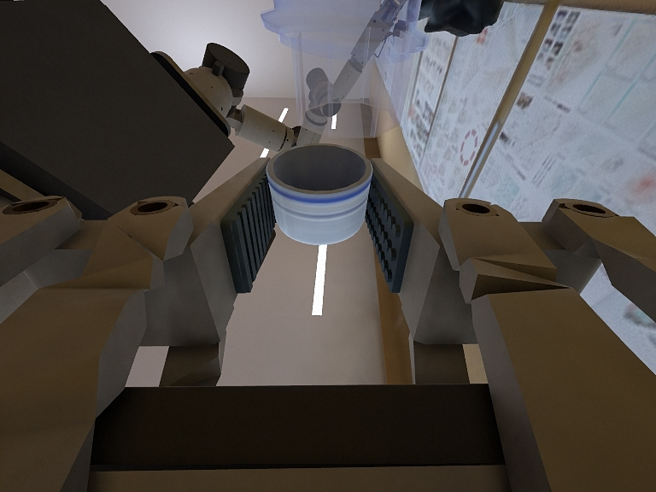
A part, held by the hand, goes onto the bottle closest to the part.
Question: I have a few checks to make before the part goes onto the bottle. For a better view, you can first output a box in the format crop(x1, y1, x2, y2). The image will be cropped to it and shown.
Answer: crop(160, 30, 450, 320)
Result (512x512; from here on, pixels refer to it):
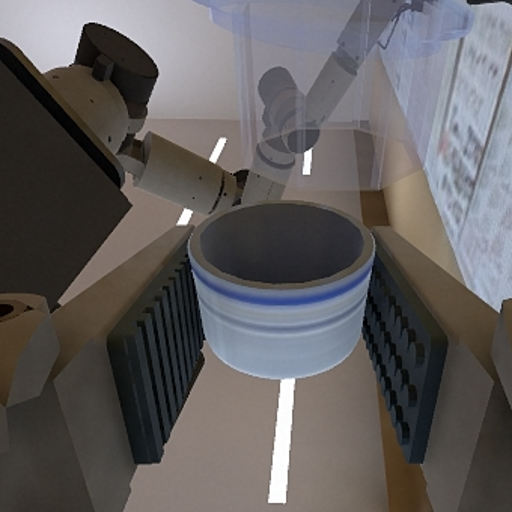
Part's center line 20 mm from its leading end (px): [283, 325]
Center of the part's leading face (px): [282, 238]
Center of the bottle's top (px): [332, 154]
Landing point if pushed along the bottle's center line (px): [279, 150]
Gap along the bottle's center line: 14.8 mm
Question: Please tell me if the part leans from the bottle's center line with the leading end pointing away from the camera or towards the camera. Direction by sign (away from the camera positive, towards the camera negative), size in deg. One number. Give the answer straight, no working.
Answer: 1
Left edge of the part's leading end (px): [188, 236]
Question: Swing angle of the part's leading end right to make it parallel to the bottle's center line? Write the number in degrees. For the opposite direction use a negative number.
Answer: -1
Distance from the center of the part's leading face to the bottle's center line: 8.3 mm
